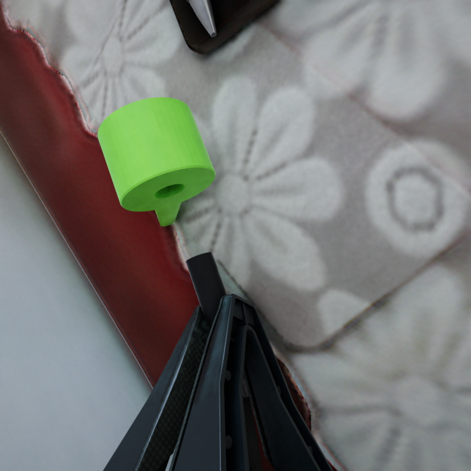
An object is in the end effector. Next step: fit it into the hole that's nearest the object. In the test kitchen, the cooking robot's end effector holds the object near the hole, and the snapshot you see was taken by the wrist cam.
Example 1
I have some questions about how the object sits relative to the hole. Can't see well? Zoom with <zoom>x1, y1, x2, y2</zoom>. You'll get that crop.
<zoom>120, 140, 300, 320</zoom>
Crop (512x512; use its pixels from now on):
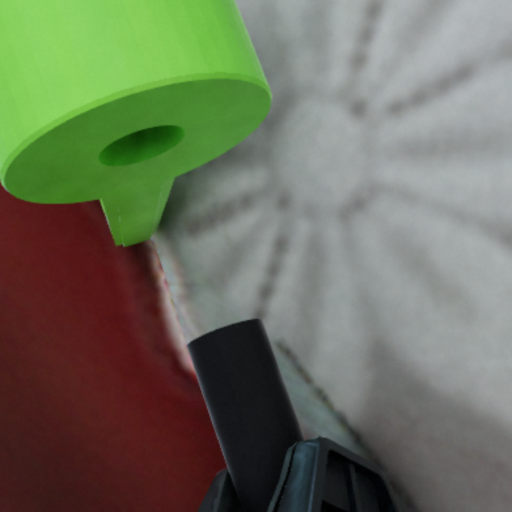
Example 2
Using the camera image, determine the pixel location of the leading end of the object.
(224, 333)
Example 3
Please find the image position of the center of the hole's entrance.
(142, 146)
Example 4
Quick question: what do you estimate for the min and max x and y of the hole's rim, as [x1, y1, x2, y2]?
[98, 125, 185, 166]
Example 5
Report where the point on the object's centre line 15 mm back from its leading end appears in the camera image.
(263, 444)
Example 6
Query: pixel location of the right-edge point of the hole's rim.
(185, 131)
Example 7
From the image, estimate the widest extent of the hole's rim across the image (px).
92 px
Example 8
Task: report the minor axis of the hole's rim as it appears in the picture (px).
30 px
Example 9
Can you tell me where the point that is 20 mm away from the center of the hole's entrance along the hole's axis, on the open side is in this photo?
(196, 295)
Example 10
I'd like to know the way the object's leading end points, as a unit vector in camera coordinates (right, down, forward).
[-0.34, -0.92, 0.18]
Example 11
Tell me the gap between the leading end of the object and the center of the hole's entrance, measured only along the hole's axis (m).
0.024 m
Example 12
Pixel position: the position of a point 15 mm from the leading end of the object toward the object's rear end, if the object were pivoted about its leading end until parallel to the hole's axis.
(265, 443)
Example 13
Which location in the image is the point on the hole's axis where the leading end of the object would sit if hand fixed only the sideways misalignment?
(208, 328)
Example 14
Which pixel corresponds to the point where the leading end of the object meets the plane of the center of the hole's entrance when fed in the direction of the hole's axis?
(161, 163)
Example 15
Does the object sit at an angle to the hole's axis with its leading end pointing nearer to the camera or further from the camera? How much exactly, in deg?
further, 1 degree
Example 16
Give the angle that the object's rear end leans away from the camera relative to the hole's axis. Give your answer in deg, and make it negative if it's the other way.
-1
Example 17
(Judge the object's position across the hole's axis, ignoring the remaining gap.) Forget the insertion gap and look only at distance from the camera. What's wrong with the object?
Too far from the camera.
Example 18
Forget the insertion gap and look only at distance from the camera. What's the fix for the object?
Move it toward the camera.
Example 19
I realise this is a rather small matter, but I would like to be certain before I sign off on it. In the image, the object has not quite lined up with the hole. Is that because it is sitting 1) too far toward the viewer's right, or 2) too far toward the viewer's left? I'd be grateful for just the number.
1
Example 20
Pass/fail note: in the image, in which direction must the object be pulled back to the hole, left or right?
Left
